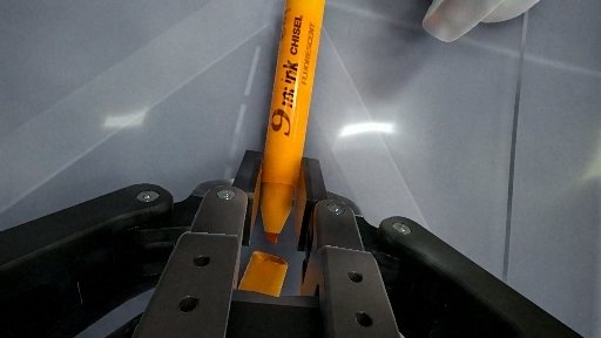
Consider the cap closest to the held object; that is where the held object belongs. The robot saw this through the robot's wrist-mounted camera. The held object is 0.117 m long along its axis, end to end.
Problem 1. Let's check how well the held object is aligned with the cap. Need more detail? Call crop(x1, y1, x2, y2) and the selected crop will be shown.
crop(220, 180, 340, 300)
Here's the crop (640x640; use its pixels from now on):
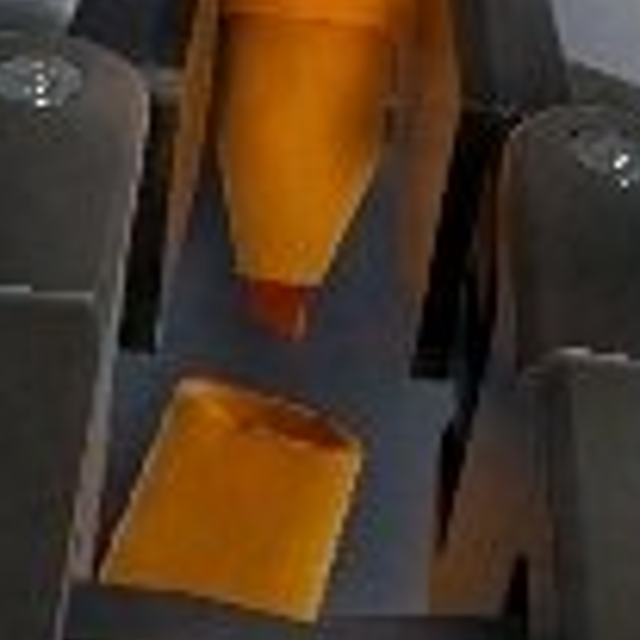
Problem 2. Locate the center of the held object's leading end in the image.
x=278, y=339
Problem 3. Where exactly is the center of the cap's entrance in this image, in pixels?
x=271, y=415
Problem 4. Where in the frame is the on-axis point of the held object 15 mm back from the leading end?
x=303, y=157
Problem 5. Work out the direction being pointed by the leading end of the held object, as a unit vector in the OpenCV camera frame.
[-0.13, 0.99, -0.10]
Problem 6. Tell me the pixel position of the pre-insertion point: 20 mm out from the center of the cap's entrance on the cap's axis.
x=353, y=181
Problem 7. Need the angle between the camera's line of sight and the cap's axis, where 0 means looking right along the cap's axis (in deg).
80
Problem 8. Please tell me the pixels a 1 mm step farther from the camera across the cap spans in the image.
2.3
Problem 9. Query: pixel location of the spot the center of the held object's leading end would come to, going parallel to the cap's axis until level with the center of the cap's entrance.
x=253, y=408
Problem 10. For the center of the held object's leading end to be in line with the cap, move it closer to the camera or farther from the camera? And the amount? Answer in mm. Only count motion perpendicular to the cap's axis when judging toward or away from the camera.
Unclear from this view: somewhere between 5.0 mm closer and 7.0 mm farther. I'd look again from closer, or from another side.
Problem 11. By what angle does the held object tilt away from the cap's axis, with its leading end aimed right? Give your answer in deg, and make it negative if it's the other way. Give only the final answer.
12
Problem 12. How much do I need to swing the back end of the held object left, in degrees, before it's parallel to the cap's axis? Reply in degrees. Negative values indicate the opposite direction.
-12
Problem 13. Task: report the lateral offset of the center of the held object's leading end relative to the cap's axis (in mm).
1.6
